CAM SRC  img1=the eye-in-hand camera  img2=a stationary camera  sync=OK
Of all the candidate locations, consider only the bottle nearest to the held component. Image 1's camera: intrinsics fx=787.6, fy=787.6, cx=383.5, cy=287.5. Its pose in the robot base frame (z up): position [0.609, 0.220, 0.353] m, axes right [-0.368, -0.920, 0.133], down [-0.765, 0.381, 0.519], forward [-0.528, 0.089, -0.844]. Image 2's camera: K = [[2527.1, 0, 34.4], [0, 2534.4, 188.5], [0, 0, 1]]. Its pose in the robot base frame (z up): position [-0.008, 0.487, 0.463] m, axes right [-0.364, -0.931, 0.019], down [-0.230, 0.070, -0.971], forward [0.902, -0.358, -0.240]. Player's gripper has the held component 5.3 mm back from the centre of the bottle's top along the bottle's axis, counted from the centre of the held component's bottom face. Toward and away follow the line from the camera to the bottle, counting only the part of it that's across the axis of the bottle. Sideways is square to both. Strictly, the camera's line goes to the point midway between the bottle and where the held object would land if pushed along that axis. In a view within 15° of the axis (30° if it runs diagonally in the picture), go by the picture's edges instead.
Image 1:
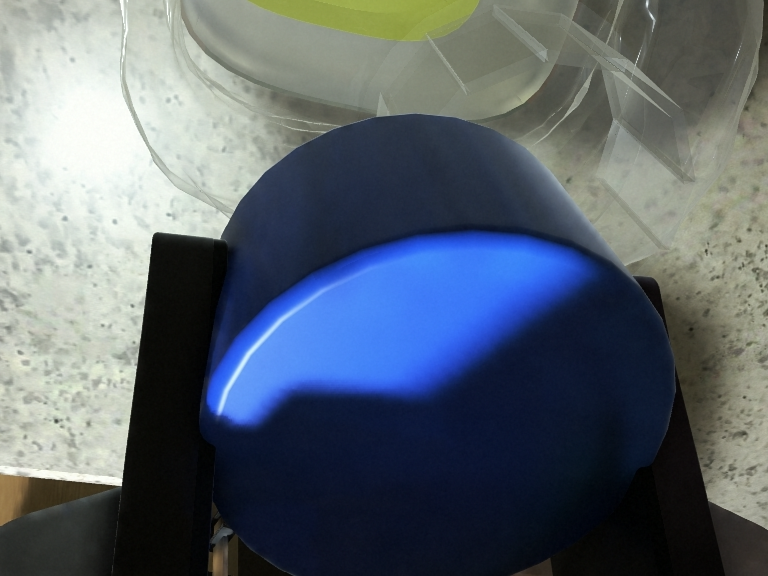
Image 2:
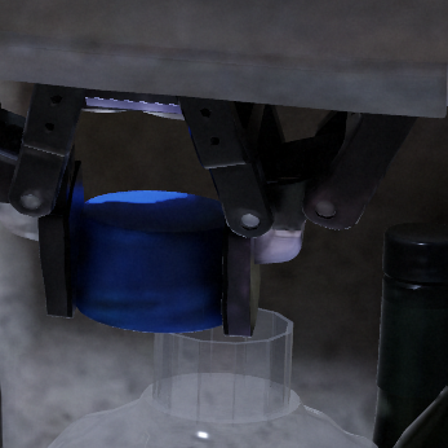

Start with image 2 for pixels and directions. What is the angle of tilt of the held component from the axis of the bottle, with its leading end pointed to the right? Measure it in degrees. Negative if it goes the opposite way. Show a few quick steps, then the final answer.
Leading end at (156, 309)
20 mm back along its center line: (159, 234)
If it were straight, that would be at (158, 234)
The difference has a component of 1.3 px to the right
At about 3.91 px/mm, that's 1.3 / 3.91 = 0.3 mm
Its tail end leans asin(0.3 / 20) = 1° that way, so its leading end points to the left
=> -1
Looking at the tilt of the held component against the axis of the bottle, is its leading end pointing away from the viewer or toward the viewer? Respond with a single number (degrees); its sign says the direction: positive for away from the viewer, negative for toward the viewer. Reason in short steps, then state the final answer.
If it were straight, the held component would be seen about 73° from end-on
It's seen about 73° from end-on
Its tail end leans 73 - 73 = 0°
=> 0
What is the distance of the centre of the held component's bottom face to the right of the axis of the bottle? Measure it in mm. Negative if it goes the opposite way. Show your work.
Leading end at (156, 309), bottle at (224, 323)
Gap along the axis ≈ 5.3 mm
Pushed straight on, it lands at (155, 329)
Its miss has a component of 68.6 px to the left
Scale that way ≈ 3.86 px/mm
Offset = 68.6 / 3.86 = 17.8 mm
=> -17.8
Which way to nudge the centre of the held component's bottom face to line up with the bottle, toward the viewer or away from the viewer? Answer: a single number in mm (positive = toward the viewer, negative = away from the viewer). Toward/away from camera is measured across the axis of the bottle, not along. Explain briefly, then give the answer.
Image 2: leading end at (156, 309), bottle at (224, 323)
Image 1: leading end at (399, 286), bottle at (546, 205)
Let g be the gap along the axis, d the offset away from image 2's camera, and s the offset to the right in image 2
s ≈ -17.8 mm
In image 2 it looks 2.8 mm out along the axis: 0.96 g + 0.29 d = 2.8
In image 1 it looks -2.0 mm out along the axis: 0.53 g - 0.65 d + 0.55 s = -2.0
Solving: g = 5.2 mm, d = -7.7 mm
=> -7.7
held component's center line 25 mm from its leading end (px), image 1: (446, 439)
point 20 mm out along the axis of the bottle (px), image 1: (609, 294)
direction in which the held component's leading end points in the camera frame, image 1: [-0.15, -0.53, 0.83]
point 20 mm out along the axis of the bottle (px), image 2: (227, 248)
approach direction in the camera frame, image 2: [-0.02, 0.97, 0.24]
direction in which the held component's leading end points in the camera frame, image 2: [-0.03, 0.97, 0.26]
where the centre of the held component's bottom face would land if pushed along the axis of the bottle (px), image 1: (392, 263)
